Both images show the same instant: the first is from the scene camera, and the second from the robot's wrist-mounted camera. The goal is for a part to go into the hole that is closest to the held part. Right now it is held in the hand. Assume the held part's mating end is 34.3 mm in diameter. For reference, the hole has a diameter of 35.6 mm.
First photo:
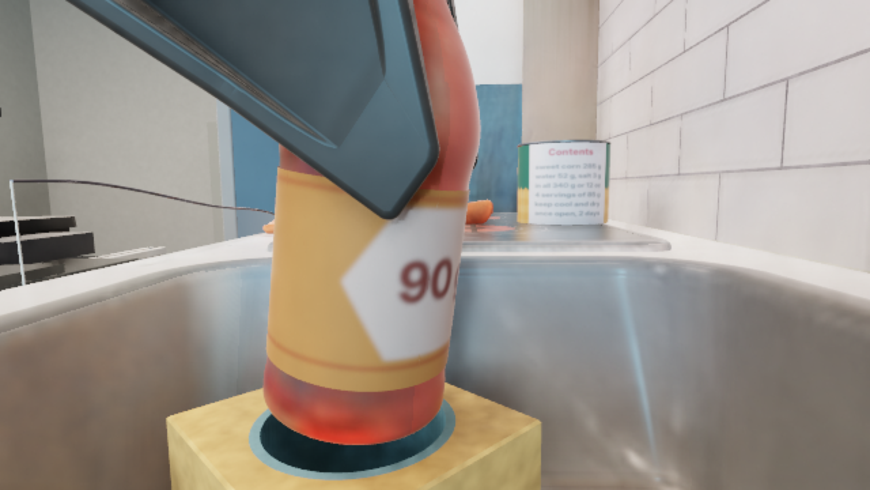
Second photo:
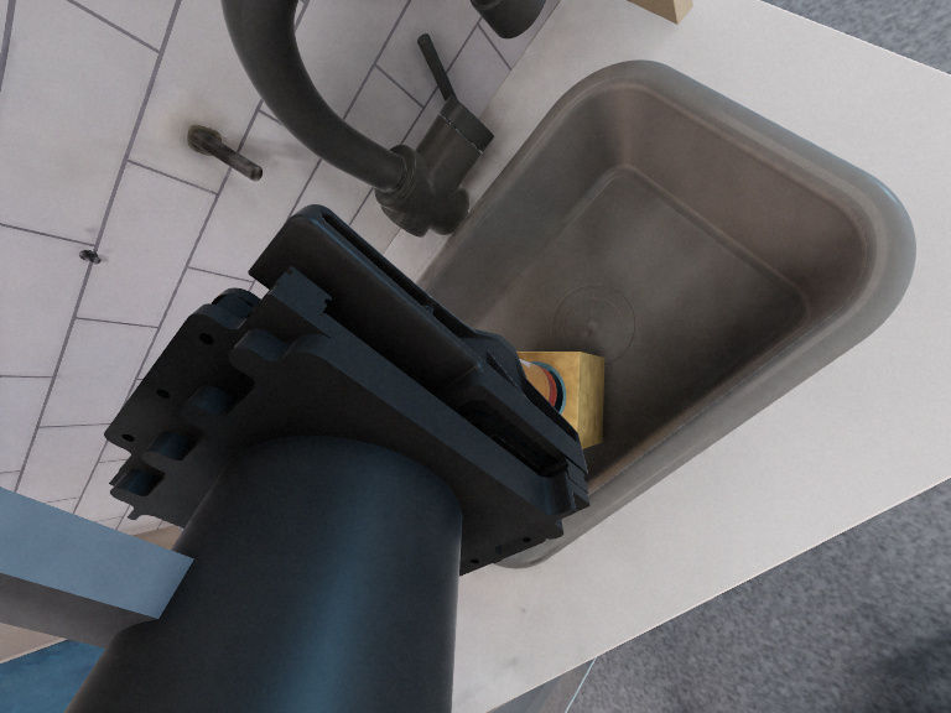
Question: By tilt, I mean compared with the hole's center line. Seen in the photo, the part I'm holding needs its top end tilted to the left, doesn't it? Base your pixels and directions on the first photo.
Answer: Yes
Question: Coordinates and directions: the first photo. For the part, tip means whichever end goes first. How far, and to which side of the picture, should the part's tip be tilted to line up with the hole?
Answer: 7° to the right
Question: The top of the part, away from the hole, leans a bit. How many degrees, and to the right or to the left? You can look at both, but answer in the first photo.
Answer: 7° to the right
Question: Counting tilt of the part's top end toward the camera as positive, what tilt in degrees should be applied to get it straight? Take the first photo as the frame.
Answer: -5°
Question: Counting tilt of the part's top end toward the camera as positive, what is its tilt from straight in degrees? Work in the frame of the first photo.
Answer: 5°
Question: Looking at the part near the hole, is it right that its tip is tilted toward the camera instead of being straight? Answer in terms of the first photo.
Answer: No
